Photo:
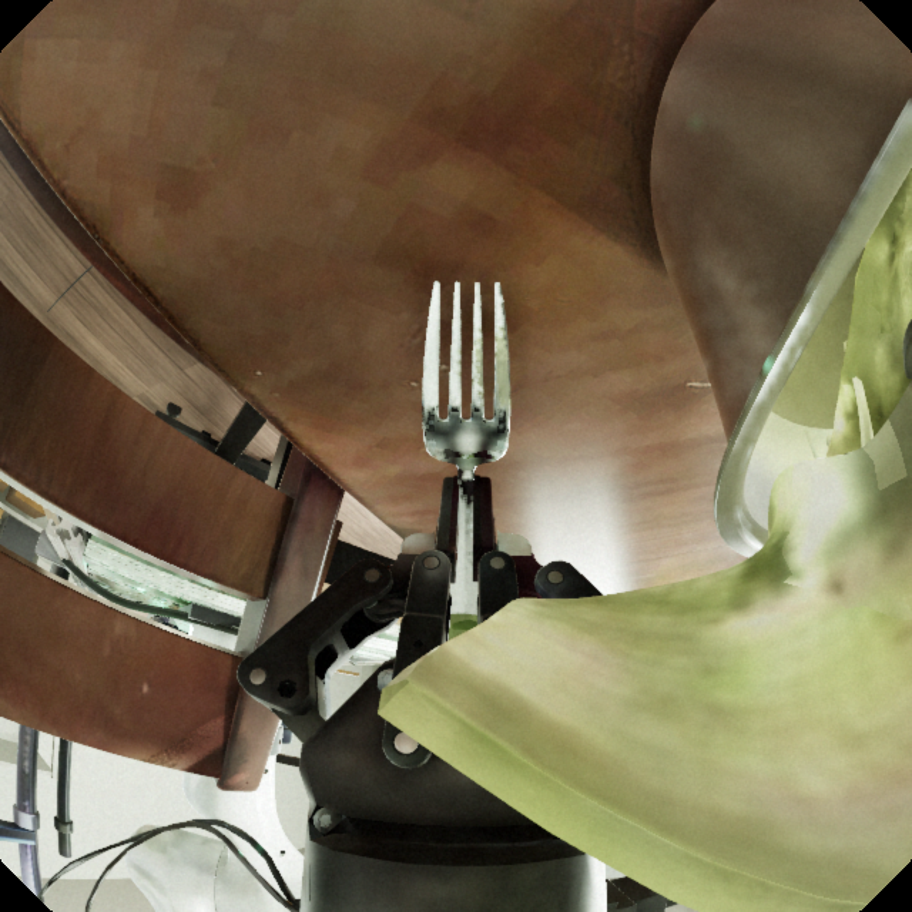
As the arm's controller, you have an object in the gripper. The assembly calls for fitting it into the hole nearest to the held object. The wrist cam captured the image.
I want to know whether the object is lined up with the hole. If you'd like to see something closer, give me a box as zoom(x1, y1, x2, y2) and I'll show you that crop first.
zoom(390, 520, 540, 670)
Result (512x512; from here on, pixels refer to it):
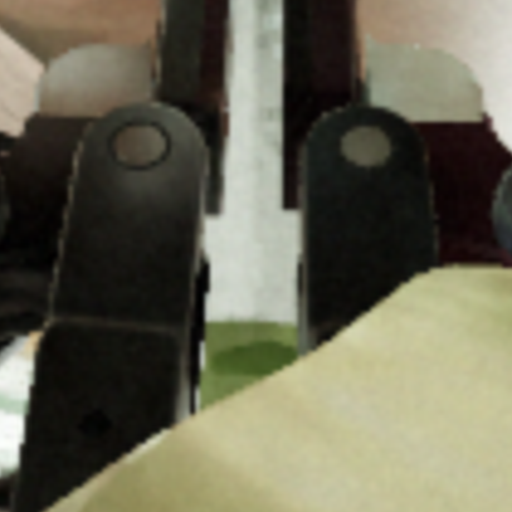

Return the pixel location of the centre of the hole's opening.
(268, 357)

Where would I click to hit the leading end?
(251, 318)

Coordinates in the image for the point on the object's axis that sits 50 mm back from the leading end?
(252, 165)

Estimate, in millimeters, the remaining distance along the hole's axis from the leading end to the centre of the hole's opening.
Hard to tell when looking along the axis: about 24 to 53 mm. A look from the side would settle it.

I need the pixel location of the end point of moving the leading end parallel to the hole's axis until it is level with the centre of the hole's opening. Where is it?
(247, 347)

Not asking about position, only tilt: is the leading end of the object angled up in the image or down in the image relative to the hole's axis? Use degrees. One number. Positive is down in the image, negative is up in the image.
14

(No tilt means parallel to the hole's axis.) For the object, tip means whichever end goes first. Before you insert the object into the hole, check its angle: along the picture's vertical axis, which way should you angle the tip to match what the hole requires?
Up

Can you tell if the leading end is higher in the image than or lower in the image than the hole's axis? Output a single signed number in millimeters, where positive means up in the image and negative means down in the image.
2.1

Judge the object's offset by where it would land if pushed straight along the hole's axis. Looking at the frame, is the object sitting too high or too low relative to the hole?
Too high

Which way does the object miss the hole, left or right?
left
